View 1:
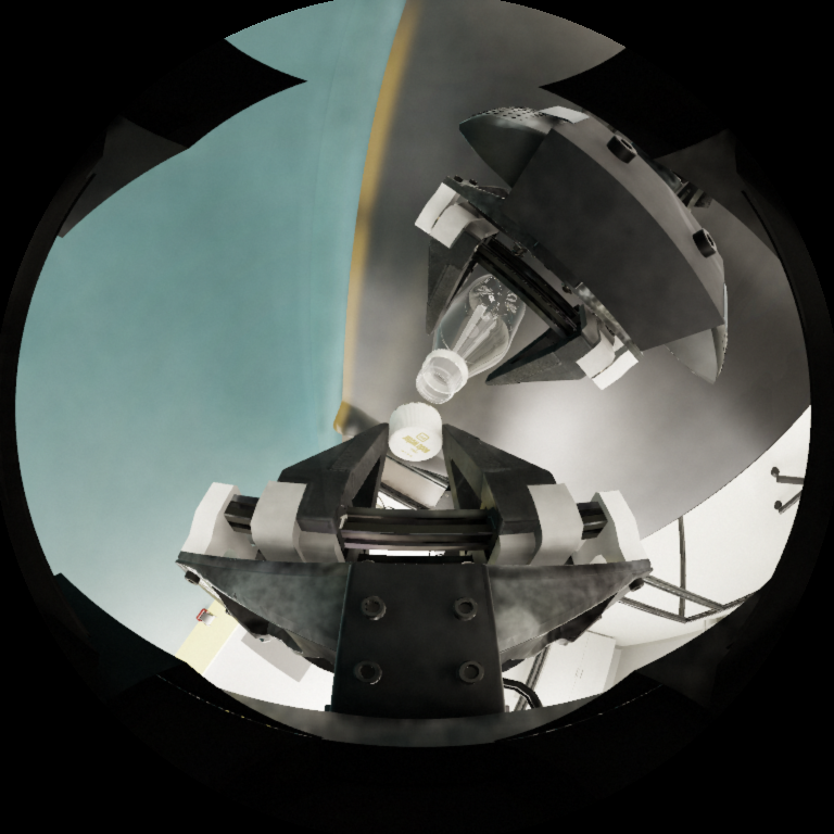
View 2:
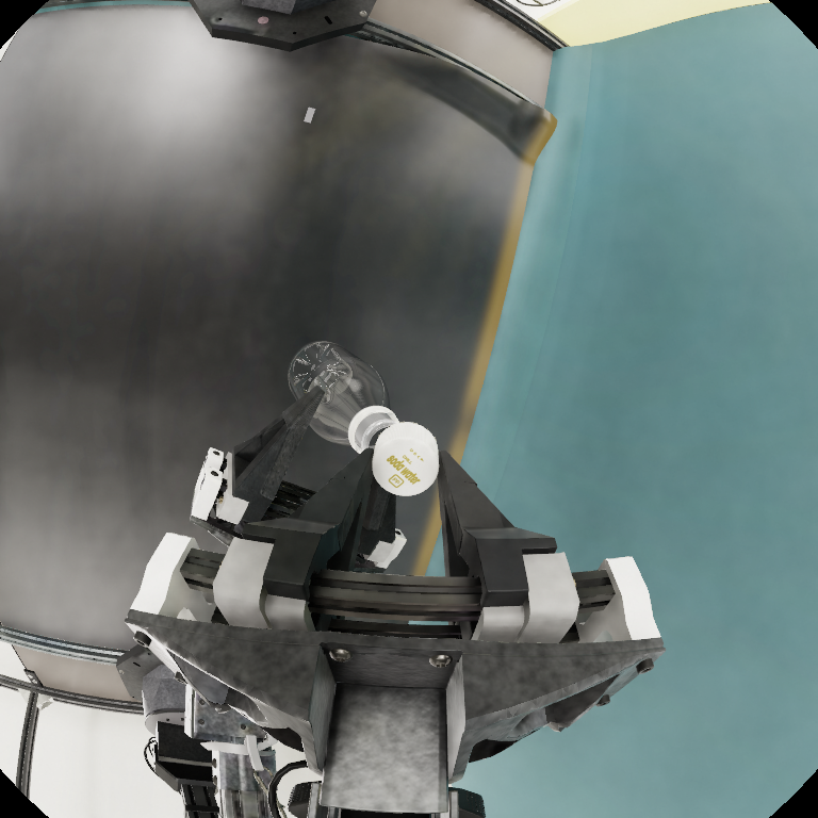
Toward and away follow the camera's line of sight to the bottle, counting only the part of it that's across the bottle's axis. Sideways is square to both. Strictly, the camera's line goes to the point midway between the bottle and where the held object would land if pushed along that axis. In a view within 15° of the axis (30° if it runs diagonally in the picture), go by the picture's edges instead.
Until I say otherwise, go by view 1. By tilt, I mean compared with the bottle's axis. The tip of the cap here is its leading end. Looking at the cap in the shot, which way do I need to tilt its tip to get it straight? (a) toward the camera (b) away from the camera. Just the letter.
a
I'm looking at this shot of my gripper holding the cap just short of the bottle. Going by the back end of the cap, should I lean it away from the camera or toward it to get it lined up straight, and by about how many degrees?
Away from the camera, 12°
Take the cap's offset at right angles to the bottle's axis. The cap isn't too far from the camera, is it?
Yes, it is.
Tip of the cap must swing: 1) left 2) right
2
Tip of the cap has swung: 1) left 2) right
1
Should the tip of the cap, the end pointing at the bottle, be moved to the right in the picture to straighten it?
Yes
